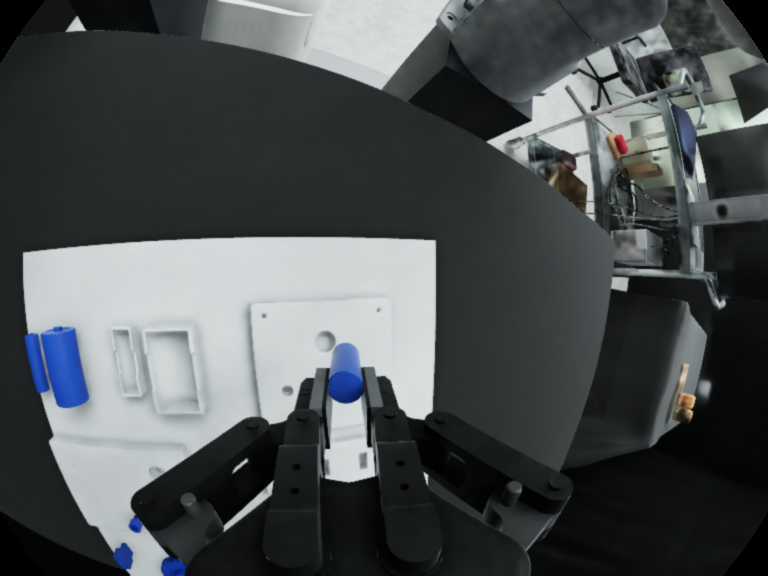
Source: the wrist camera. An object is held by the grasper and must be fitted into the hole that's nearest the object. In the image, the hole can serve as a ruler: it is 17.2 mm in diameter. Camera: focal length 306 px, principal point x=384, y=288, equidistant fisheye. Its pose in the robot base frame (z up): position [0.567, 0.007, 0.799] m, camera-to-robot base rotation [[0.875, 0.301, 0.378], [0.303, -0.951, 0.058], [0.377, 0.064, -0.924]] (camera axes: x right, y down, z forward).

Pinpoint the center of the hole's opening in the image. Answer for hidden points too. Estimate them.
x=324, y=341

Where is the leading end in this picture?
x=345, y=355

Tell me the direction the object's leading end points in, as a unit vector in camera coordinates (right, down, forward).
[-0.12, -0.08, 0.99]

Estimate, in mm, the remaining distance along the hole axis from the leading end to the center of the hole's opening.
Unclear at this size: roughly 38 to 63 mm. A closer look would help.

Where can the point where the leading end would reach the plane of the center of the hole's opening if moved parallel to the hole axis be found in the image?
x=326, y=335

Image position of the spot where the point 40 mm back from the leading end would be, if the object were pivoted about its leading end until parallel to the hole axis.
x=367, y=377

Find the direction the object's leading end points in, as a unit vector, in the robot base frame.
[0.24, 0.10, -0.96]

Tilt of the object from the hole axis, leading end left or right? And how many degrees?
right, 15.3°

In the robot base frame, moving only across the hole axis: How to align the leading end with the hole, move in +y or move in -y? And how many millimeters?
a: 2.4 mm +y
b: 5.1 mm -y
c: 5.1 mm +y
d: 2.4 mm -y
b

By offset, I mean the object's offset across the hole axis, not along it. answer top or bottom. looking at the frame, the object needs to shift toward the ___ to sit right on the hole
bottom

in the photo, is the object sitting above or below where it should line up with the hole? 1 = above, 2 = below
1

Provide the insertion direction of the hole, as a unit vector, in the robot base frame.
[0.00, 0.00, -1.00]

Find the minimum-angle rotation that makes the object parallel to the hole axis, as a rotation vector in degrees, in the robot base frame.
[-6, 14, 0]

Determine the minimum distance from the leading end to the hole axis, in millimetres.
5.1 mm
